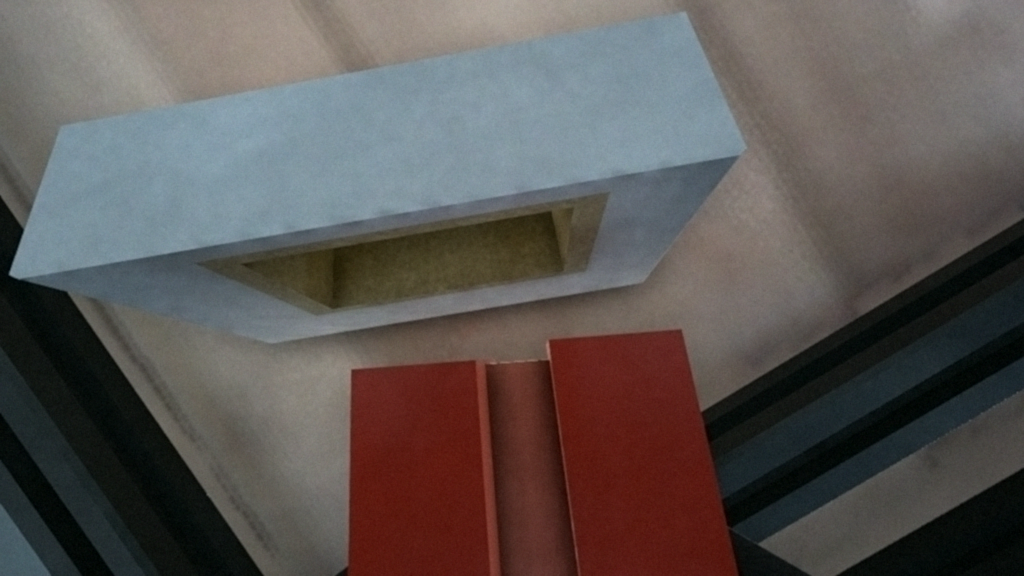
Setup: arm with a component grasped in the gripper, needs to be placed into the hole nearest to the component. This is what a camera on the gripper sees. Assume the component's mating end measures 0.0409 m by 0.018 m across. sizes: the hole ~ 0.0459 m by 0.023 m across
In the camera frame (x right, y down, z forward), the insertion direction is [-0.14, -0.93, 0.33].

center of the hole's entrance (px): (429, 268)
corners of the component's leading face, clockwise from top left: (350, 360), (681, 325), (639, 334), (405, 359)
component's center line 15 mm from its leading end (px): (528, 456)
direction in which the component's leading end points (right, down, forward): [-0.10, -0.98, 0.19]
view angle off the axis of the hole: 66 degrees
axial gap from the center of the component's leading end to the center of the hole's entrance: 15.3 mm
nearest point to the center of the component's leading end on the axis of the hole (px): (436, 360)
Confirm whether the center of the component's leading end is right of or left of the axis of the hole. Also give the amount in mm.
right, 11.9 mm
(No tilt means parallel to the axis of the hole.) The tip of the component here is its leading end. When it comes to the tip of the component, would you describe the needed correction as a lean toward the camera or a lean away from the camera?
Away
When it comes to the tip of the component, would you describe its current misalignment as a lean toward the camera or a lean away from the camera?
Toward
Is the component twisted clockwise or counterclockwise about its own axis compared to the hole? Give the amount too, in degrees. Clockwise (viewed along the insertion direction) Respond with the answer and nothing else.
counterclockwise, 1 degree
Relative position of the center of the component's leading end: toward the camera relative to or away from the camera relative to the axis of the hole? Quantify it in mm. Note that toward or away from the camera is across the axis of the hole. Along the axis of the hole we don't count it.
toward, 4.0 mm
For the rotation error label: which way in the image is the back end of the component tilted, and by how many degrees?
Left, 2°
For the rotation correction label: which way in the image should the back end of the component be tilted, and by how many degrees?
Right, 2°
